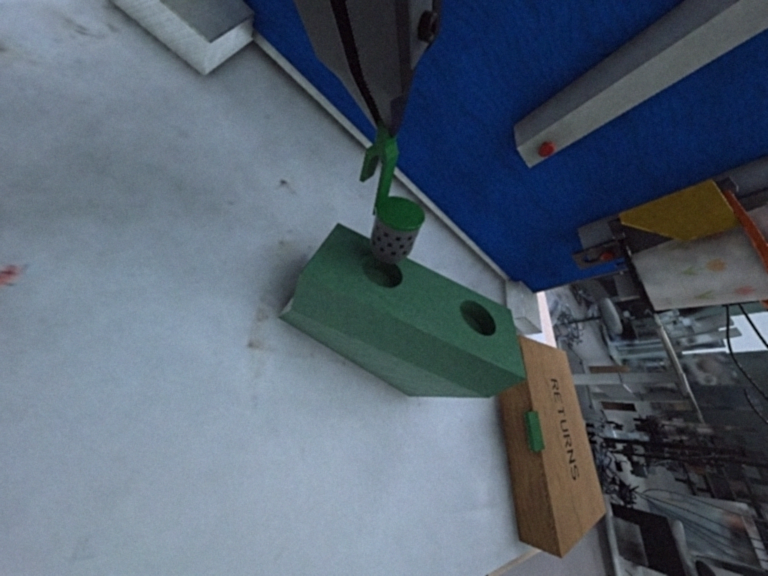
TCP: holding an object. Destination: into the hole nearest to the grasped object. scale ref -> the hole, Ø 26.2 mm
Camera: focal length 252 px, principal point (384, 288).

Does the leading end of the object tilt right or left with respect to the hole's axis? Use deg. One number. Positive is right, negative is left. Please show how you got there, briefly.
Leading end at (389, 250)
50 mm back along its center line: (414, 166)
If it were straight, that would be at (435, 168)
The difference has a component of 19.1 px left
At about 2.33 px/mm, that's 19.1 / 2.33 = 8.2 mm
Its rear end leans asin(8.2 / 50) = 9° that way, so its leading end points right
Answer: +9
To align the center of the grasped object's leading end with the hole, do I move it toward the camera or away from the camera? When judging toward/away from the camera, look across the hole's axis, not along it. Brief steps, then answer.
Leading end at (389, 250), hole at (382, 270)
Gap along the axis ≈ 9.8 mm
Pushed straight in, it lands at (382, 262)
Its miss has a component of 6.5 px away from the camera
Scale that way ≈ 1.04 px/mm
Offset = 6.5 / 1.04 = 6.2 mm
Answer: Toward
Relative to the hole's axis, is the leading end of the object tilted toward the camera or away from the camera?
Away
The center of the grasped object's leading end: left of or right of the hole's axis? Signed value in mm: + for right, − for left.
-2.3
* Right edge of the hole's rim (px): (402, 281)
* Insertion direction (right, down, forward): [-0.40, 0.63, 0.67]
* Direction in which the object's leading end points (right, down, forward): [-0.19, 0.60, 0.78]
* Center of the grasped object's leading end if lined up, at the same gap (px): (389, 258)
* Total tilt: 13°
